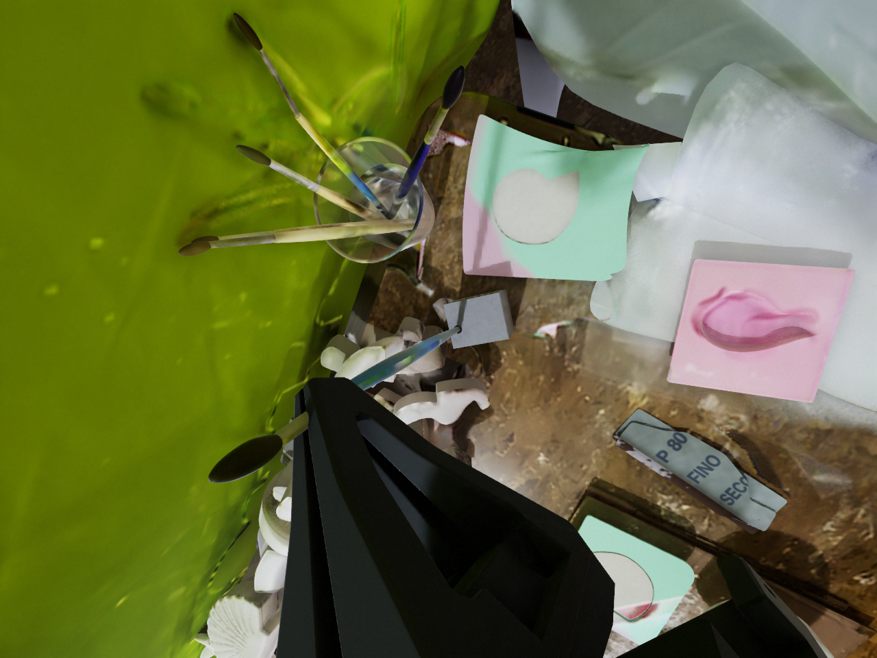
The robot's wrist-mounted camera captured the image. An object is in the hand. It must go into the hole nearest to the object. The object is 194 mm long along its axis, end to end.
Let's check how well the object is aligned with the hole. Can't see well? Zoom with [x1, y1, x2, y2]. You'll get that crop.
[400, 280, 500, 380]
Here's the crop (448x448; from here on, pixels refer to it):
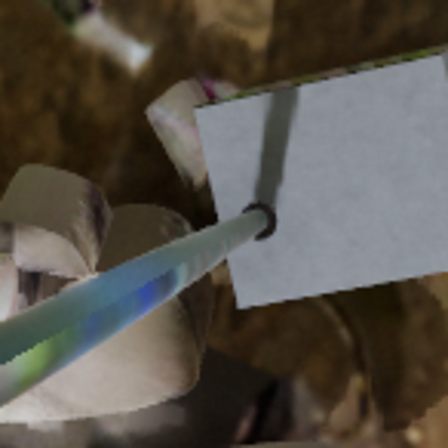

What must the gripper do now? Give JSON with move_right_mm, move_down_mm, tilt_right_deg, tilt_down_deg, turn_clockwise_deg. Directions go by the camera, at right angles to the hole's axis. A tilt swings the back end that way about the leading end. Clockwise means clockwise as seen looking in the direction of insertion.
{"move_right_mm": -0.4, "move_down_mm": 0.5, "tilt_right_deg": 0, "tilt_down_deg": 1, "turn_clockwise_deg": 0}
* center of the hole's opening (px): (258, 221)
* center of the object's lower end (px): (257, 220)
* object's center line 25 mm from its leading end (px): (218, 243)
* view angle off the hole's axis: 16 degrees
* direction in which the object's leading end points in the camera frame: [0.27, -0.13, 0.95]
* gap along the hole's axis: 2 mm
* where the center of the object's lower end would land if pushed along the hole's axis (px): (260, 218)
